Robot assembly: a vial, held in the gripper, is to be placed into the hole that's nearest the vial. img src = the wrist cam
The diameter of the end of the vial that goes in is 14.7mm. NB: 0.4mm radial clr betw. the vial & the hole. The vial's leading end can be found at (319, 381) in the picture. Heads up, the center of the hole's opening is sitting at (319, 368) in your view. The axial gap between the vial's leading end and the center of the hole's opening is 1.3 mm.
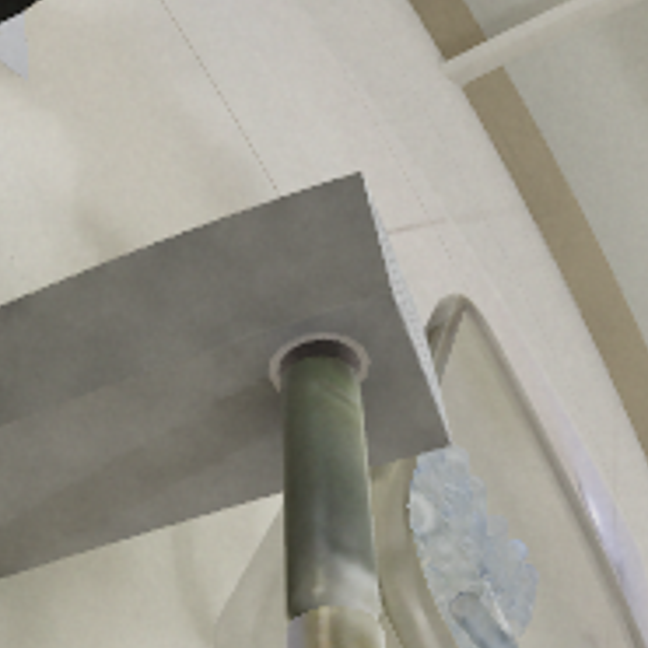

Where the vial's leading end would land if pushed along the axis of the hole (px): (318, 376)
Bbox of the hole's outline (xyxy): [277, 339, 360, 395]
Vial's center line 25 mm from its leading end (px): (325, 481)
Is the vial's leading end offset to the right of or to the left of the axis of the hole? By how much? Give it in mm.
Left, 0.3 mm
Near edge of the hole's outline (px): (314, 339)
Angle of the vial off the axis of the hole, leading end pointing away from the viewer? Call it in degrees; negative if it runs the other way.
6
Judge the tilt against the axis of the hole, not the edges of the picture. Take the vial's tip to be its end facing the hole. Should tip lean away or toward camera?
toward
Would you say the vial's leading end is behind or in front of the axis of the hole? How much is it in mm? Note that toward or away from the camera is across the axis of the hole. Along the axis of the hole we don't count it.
Behind, 2.3 mm
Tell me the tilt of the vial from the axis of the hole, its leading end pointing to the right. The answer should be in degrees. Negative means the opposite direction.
4
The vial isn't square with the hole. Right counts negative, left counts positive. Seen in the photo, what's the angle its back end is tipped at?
4°
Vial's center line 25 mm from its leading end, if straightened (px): (336, 489)
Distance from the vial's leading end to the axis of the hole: 2.3 mm
